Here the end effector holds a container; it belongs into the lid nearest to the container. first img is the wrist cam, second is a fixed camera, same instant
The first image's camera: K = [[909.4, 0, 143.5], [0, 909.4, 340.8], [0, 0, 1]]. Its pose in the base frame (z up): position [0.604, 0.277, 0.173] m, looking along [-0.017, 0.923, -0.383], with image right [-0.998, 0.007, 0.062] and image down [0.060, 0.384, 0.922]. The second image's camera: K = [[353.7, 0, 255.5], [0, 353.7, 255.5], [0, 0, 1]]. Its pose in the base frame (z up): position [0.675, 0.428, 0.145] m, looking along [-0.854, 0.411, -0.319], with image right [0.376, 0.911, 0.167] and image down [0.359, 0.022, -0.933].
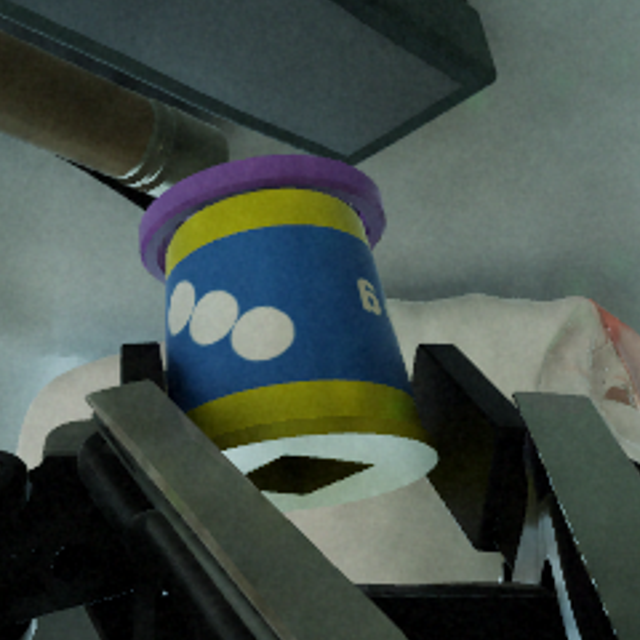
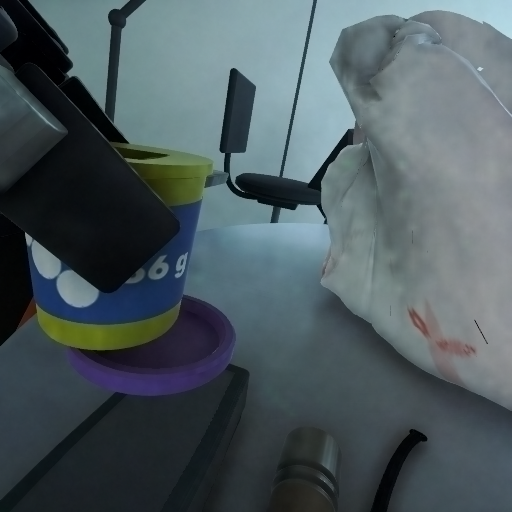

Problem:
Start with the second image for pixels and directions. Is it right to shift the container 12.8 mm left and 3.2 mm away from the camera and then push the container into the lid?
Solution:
Not yet. That move goes the wrong way. Tilt the container's tail end 2° right, pivoting on its leading end. Move the container 12.8 mm right and 3.2 mm away from the camera. Then slide it straight in.
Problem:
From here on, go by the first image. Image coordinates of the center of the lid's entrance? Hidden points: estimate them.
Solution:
(261, 247)
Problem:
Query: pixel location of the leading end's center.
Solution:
(263, 242)
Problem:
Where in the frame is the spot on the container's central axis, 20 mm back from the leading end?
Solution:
(276, 335)
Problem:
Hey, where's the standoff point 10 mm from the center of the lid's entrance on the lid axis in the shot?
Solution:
(266, 290)
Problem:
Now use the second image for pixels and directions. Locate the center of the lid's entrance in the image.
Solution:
(156, 324)
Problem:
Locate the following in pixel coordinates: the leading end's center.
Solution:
(113, 313)
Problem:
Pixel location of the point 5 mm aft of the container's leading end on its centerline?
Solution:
(113, 298)
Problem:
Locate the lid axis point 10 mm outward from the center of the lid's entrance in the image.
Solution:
(158, 296)
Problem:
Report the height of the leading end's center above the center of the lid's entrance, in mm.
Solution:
5.7
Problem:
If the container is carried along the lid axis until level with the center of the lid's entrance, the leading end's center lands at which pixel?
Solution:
(112, 330)
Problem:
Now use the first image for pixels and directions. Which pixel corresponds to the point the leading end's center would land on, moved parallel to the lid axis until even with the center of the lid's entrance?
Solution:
(259, 216)
